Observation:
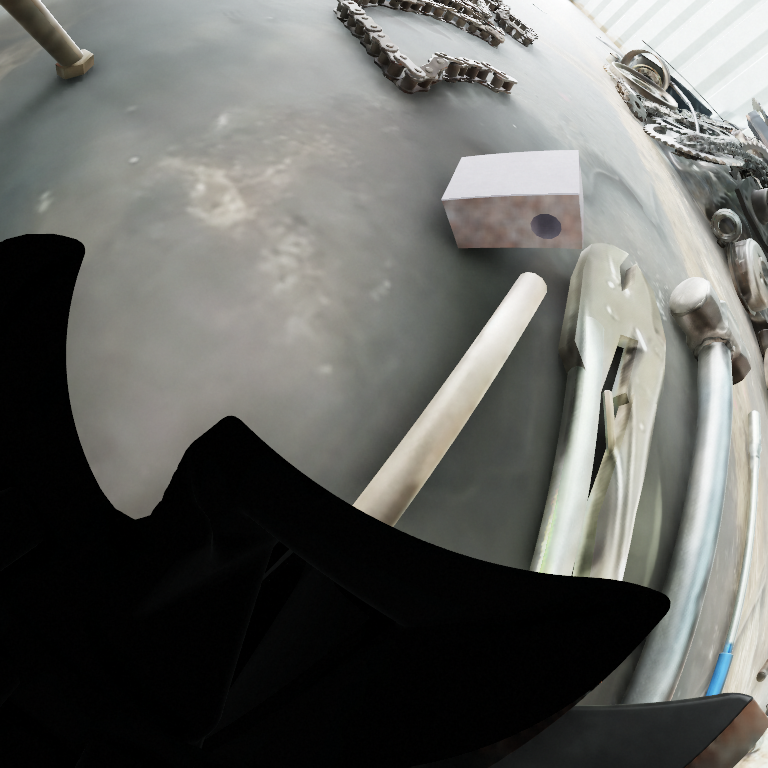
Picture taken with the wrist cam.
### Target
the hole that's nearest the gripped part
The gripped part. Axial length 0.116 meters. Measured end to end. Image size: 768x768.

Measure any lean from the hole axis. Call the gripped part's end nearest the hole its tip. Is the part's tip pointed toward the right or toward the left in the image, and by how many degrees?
Toward the right, 15°
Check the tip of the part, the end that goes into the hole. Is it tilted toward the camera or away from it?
Away from it
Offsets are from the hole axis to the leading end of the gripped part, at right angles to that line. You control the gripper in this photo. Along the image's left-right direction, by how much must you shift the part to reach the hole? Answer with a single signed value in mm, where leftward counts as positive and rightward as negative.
-1 mm
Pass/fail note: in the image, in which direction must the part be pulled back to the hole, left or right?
Right
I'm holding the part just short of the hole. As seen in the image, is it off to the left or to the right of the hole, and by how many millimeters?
To the left, 1 mm
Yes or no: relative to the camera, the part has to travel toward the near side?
Yes
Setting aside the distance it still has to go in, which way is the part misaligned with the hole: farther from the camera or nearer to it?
Farther
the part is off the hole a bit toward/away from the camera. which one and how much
away, 4 mm
